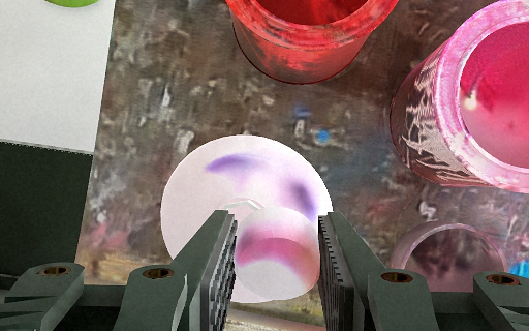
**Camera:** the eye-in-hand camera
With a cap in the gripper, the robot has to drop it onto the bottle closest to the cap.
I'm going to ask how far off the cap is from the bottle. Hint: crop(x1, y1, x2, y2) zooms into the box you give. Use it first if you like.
crop(190, 110, 390, 310)
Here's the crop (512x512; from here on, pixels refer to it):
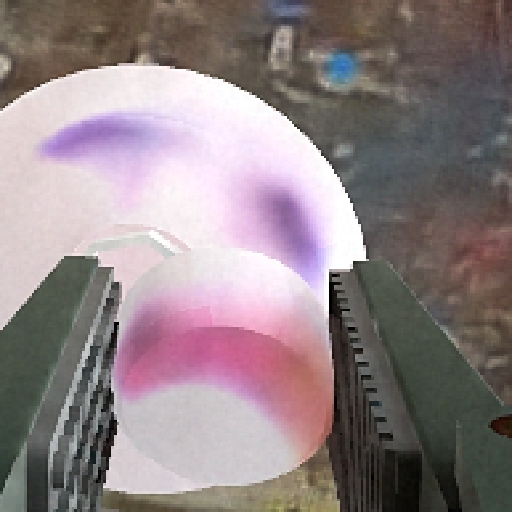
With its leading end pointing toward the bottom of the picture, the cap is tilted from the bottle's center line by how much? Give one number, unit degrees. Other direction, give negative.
-27
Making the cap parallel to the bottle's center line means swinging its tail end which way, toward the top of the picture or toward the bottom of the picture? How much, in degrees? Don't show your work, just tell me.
up, 27°
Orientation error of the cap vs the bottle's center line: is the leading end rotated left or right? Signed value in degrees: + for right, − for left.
0
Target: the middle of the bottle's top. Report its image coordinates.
(131, 308)
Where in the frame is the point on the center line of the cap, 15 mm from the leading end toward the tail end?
(223, 404)
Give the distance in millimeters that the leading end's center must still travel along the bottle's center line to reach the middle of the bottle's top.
Unclear from nearly end-on: about 19 to 41 mm. A look from the side would help.
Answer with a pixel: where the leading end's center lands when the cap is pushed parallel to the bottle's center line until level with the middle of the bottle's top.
(223, 312)
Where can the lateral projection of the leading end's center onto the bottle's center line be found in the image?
(118, 330)
